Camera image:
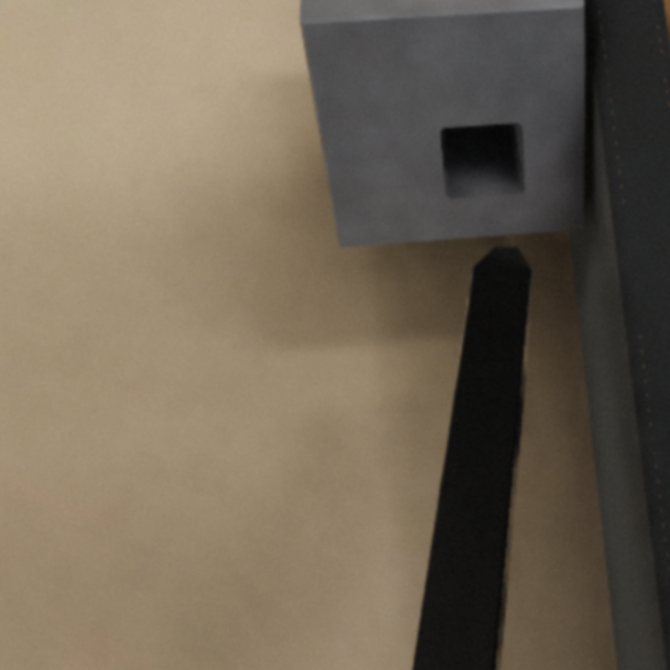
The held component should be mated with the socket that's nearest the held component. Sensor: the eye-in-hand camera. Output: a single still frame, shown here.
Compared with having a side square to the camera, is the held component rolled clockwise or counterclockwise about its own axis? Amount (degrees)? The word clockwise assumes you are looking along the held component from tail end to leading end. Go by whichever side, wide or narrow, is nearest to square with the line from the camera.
6 degrees counterclockwise
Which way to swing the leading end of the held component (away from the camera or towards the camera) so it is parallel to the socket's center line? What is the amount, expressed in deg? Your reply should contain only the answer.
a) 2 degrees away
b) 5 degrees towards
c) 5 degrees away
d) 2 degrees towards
d
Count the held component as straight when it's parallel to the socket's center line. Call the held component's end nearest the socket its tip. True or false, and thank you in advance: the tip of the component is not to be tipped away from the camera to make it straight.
True
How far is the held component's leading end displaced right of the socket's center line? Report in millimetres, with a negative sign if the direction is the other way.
1.1
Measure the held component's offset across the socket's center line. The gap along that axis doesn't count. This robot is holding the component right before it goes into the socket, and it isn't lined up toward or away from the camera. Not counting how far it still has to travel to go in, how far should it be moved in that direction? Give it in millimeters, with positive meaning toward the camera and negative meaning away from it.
+2.5 mm
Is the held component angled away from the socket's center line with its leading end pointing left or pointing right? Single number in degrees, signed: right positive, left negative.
8
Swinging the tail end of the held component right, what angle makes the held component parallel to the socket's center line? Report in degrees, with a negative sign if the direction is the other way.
8
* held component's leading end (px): (506, 257)
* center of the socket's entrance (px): (483, 161)
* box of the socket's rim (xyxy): [439, 122, 525, 199]
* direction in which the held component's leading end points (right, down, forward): [0.02, -0.68, 0.73]
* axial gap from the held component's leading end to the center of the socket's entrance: 15.3 mm
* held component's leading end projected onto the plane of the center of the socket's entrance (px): (495, 179)
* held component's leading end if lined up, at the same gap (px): (493, 239)
